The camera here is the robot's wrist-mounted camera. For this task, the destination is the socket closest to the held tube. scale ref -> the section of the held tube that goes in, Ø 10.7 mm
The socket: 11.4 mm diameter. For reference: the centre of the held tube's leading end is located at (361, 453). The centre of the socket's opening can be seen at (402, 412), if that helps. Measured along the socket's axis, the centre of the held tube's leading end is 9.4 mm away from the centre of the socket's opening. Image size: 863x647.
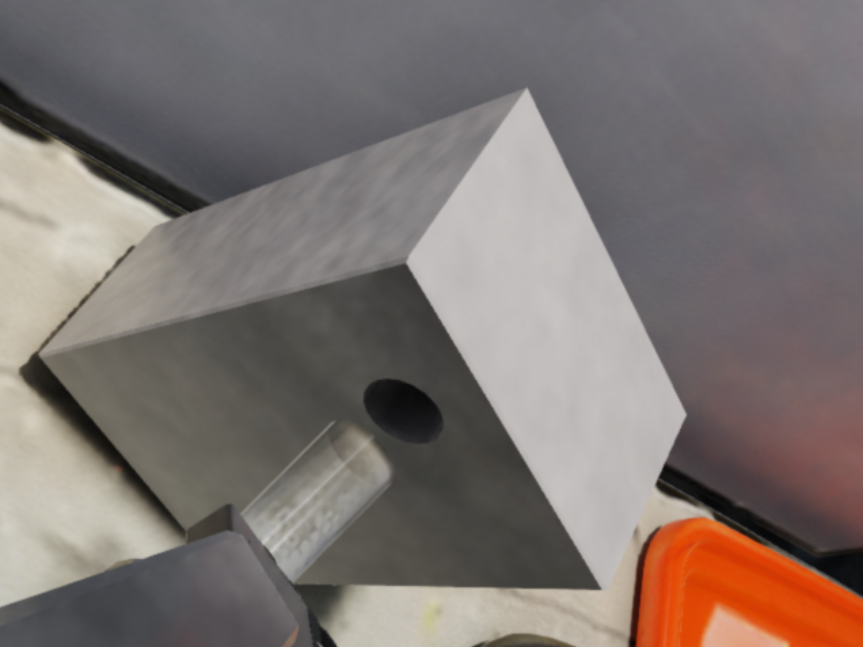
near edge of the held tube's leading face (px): (372, 434)
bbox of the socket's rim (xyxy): [363, 378, 443, 443]
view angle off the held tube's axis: 61°
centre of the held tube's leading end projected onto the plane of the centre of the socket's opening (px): (393, 403)
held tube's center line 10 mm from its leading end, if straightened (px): (324, 509)

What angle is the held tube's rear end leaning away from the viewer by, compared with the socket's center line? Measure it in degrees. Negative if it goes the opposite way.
6

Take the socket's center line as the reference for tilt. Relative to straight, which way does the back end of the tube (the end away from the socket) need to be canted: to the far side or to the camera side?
Camera side

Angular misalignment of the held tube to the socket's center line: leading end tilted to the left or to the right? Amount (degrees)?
11° right

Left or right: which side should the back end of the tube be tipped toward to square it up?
Right

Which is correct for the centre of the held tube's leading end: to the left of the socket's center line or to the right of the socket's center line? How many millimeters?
1.6 mm left

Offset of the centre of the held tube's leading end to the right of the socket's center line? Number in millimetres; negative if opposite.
-1.6
